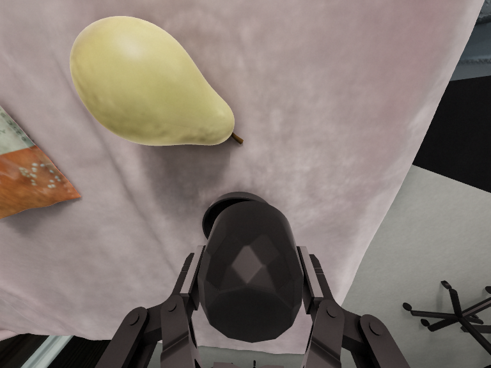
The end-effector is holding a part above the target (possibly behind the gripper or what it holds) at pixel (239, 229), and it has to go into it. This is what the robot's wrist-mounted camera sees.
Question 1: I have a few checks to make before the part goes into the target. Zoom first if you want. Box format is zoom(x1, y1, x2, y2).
zoom(140, 148, 360, 368)
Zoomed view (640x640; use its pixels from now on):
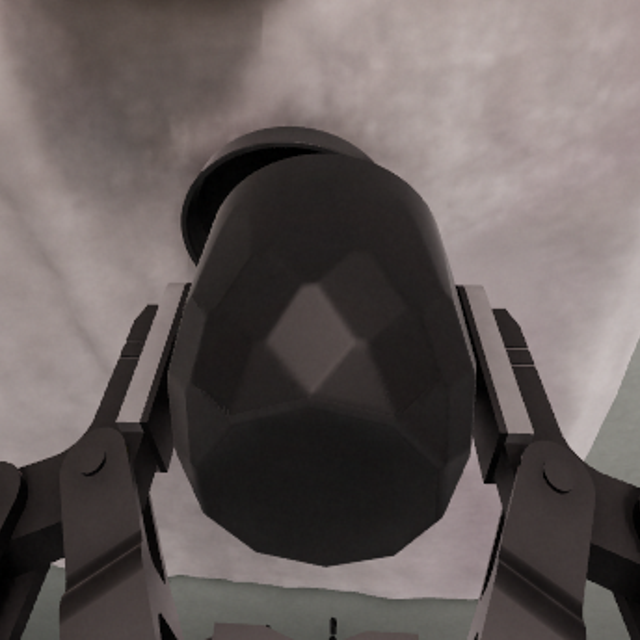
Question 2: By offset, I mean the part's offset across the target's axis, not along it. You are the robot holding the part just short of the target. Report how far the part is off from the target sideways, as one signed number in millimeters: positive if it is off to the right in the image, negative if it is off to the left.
+12.4 mm
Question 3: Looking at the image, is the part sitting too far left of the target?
No
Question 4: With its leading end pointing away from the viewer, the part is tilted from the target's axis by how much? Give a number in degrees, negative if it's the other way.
6
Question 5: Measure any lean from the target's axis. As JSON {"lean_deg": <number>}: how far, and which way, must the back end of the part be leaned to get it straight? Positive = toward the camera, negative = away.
{"lean_deg": -6}
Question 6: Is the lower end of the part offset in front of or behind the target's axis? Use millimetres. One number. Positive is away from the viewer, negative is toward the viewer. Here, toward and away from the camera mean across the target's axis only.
-10.0
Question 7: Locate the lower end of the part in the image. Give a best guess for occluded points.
(324, 256)
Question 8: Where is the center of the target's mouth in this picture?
(290, 237)
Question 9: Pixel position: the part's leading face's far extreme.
(315, 343)
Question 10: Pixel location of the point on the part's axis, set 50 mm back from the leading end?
(320, 404)
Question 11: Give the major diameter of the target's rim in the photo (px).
210 px
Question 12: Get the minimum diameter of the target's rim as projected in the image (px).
161 px
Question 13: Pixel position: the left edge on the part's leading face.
(210, 246)
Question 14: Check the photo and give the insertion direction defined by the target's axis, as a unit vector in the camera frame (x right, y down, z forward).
[0.06, -0.44, 0.90]
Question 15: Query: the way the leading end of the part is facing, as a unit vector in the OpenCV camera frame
[0.05, -0.35, 0.94]
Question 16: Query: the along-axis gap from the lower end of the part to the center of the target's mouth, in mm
18.6 mm
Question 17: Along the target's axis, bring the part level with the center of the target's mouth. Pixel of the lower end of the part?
(325, 219)
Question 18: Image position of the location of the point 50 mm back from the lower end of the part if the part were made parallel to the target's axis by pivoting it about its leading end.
(319, 418)
